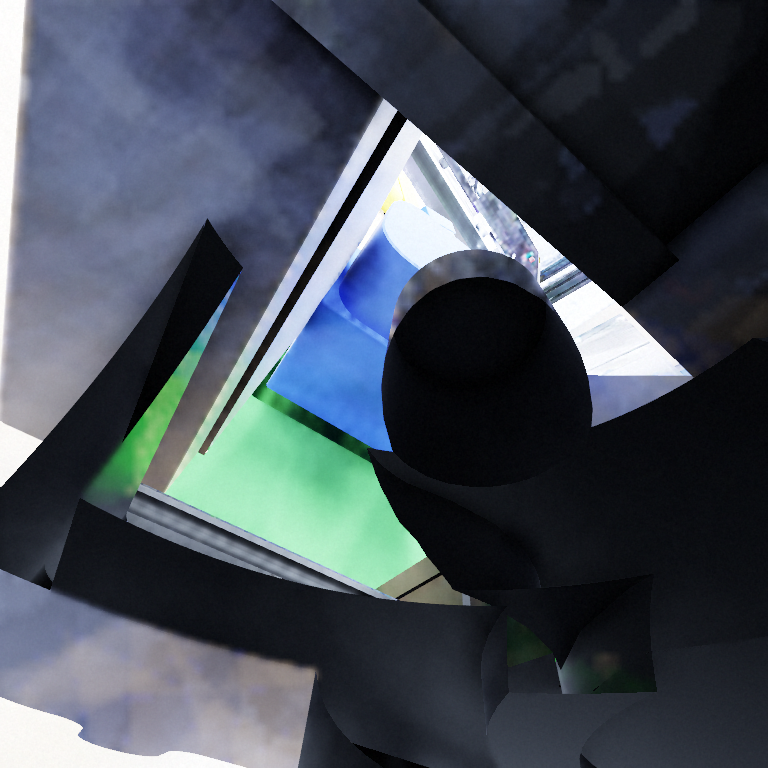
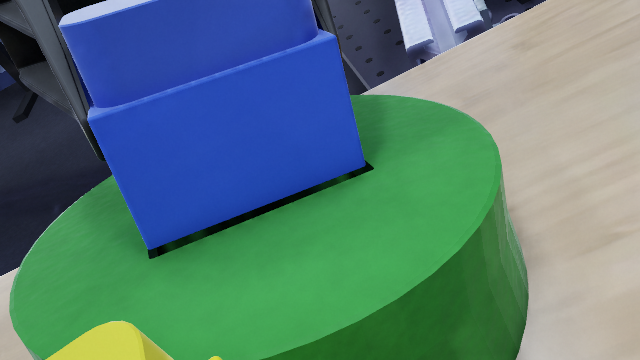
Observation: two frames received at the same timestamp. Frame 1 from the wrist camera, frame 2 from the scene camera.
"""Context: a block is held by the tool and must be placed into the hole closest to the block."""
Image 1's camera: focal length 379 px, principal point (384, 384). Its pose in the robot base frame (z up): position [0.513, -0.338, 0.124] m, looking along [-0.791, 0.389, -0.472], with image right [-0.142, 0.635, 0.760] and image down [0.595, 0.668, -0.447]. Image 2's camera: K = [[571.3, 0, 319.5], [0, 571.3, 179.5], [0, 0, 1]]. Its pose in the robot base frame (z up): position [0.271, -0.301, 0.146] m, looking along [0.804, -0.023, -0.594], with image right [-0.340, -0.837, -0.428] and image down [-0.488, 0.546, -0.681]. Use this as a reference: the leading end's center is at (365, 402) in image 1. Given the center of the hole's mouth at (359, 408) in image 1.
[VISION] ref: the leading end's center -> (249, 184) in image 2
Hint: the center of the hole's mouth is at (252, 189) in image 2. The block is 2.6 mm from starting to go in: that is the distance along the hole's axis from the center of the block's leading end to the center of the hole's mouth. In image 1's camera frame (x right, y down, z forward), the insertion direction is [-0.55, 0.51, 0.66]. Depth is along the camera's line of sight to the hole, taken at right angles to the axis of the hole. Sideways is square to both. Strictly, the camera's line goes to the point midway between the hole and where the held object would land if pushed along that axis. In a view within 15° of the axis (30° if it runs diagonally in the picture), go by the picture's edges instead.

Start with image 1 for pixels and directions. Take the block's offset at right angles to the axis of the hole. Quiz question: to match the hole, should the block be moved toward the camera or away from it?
Toward it
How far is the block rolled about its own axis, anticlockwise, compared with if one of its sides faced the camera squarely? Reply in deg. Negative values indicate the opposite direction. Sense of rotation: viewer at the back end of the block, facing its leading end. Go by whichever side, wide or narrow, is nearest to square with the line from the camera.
20.4
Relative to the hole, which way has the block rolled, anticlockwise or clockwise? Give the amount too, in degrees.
0.3° clockwise
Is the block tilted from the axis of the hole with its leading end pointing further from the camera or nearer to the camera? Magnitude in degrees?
0.9° nearer
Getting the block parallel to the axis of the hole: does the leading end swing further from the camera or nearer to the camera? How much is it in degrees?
0.9° further
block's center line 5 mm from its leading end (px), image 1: (373, 395)
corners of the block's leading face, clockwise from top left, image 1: (302, 326), (440, 414), (431, 482), (265, 386)
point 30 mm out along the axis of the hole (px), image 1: (409, 361)
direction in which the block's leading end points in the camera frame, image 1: [-0.55, 0.53, 0.65]
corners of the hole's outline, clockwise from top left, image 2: (141, 207), (333, 133), (375, 168), (148, 260)
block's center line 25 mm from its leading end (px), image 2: (222, 107)
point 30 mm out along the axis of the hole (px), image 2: (219, 96)
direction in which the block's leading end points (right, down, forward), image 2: [0.24, 0.85, 0.46]
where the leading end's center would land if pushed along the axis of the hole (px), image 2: (251, 192)
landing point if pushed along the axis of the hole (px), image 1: (361, 406)
